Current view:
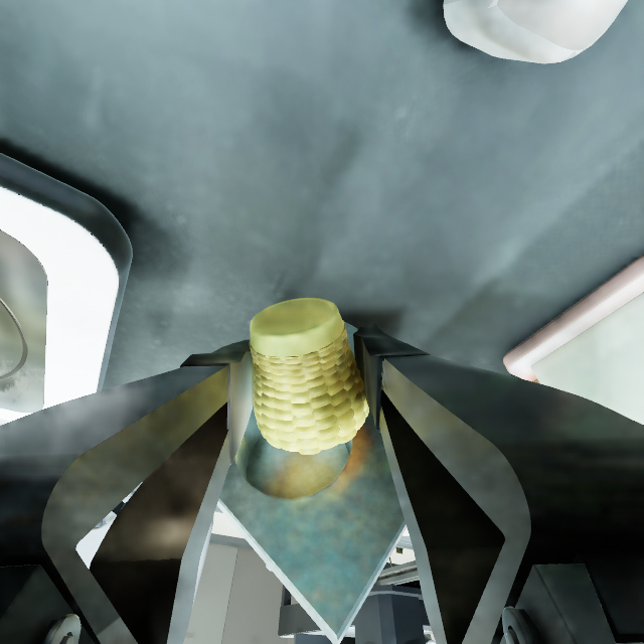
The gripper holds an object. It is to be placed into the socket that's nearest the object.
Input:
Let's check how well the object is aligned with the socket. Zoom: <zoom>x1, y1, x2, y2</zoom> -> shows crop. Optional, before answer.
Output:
<zoom>180, 310, 470, 600</zoom>
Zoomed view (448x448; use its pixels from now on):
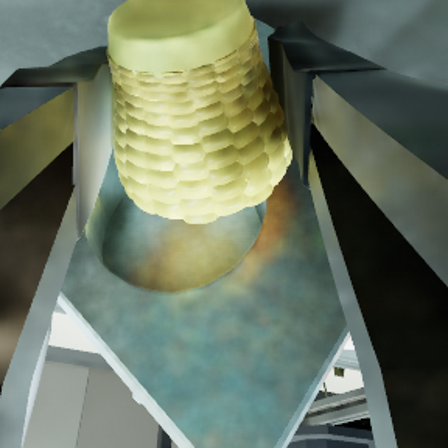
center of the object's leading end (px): (206, 156)
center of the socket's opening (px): (175, 194)
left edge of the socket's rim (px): (82, 208)
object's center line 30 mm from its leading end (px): (182, 40)
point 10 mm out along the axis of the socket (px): (171, 170)
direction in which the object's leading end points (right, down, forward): [0.15, 0.89, 0.44]
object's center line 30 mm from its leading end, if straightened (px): (199, 65)
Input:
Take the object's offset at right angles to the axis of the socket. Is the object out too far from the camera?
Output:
Yes
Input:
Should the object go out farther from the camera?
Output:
No
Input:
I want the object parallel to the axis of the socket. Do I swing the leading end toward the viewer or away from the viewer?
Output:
away
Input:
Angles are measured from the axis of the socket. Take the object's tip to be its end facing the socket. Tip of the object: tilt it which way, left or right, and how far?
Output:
5° to the left
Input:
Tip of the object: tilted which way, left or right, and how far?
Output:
5° to the right
